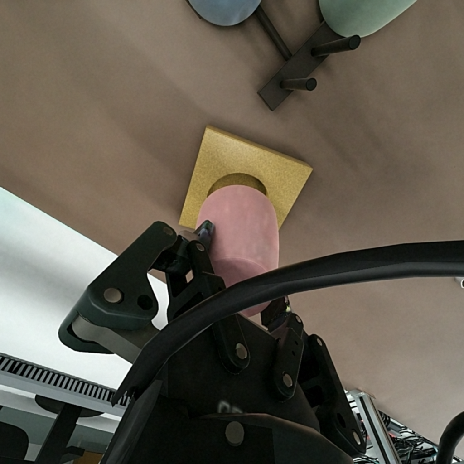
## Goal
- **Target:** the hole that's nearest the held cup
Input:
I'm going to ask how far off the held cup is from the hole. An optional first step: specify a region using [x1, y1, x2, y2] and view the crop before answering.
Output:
[110, 130, 310, 330]
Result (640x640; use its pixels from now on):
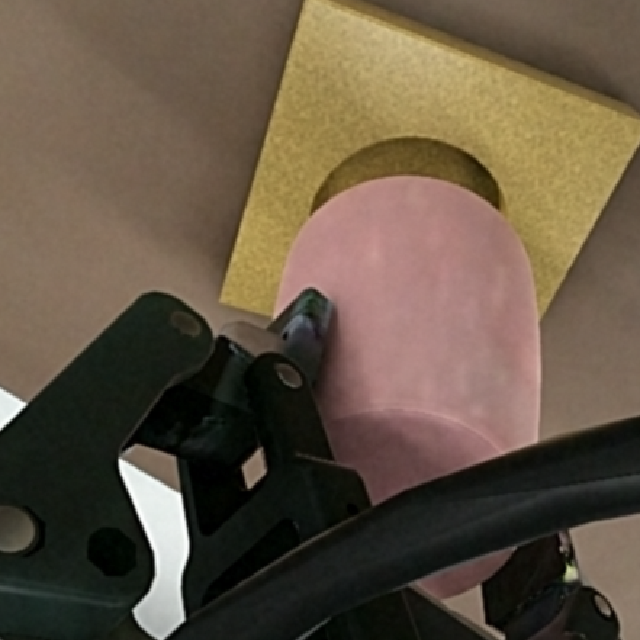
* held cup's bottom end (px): [407, 296]
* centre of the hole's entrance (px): [408, 235]
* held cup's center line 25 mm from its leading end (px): [405, 332]
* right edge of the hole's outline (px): [509, 222]
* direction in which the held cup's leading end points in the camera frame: [0.04, -0.46, 0.89]
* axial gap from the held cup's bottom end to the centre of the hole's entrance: 68 mm
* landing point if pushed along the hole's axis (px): [397, 211]
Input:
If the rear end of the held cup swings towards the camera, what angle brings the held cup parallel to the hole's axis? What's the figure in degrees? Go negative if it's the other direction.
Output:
-5.7
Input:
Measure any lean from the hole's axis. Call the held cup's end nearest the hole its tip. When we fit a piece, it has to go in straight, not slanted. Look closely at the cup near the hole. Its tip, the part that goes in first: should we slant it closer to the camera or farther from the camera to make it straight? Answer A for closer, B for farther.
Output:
A
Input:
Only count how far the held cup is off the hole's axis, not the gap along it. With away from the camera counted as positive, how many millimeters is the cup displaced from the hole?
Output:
-11 mm
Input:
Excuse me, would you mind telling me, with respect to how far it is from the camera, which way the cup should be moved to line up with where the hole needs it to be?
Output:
Farther from the camera
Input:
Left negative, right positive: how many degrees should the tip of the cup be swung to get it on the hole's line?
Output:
-3.8°
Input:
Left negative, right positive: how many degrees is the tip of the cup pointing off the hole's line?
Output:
3.8°
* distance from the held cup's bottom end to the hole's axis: 12 mm
